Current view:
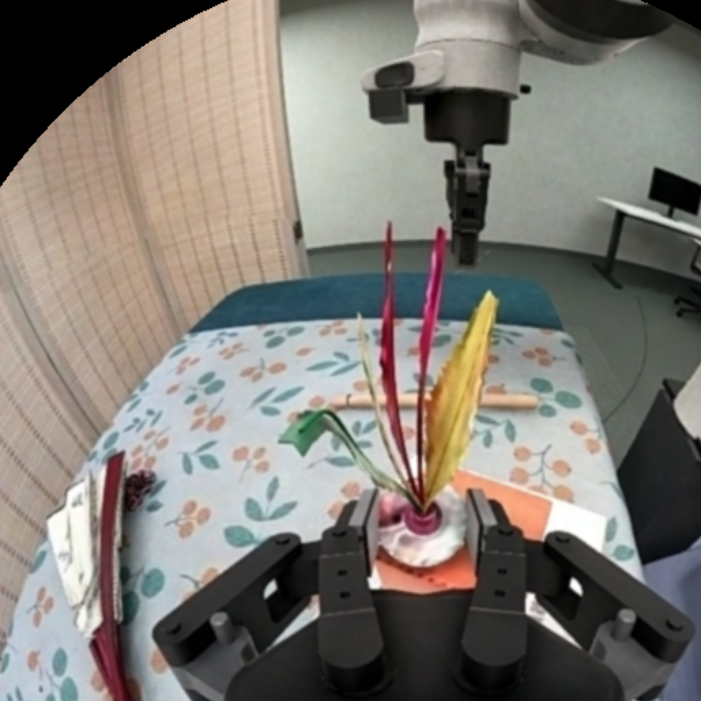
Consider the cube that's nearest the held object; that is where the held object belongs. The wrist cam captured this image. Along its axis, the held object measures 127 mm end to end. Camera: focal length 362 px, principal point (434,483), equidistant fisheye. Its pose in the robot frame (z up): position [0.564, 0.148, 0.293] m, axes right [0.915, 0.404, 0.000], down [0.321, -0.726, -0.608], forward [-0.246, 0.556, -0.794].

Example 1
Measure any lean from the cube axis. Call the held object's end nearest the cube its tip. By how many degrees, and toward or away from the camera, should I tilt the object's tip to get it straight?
10 degrees, toward the camera.
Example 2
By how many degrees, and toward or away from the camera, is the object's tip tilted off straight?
10 degrees, away from the camera.
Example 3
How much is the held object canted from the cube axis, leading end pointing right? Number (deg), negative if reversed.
-2
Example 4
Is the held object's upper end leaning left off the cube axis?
no
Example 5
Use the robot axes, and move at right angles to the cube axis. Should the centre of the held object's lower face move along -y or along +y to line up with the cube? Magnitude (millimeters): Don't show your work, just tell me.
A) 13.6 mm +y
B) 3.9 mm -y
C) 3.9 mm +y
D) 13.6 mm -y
A
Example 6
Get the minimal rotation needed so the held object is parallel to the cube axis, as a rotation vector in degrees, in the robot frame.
[-9, -5, 0]
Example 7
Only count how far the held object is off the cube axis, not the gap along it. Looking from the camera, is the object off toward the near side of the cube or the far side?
Near side
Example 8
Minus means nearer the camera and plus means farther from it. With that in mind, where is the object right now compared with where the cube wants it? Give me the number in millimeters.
-7.0 mm
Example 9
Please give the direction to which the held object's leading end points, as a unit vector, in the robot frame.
[-0.09, 0.15, -0.98]
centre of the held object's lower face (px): (424,526)
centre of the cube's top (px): (469,527)
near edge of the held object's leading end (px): (421,568)
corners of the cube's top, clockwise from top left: (429,457), (554,499), (518,616), (370,557)
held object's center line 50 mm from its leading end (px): (424,474)
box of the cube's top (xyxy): [370, 457, 554, 616]
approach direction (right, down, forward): [0.00, 0.61, 0.79]
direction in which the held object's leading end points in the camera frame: [-0.02, 0.46, 0.89]
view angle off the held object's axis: 21°
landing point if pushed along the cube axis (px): (425,537)
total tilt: 10°
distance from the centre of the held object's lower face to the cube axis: 22.1 mm
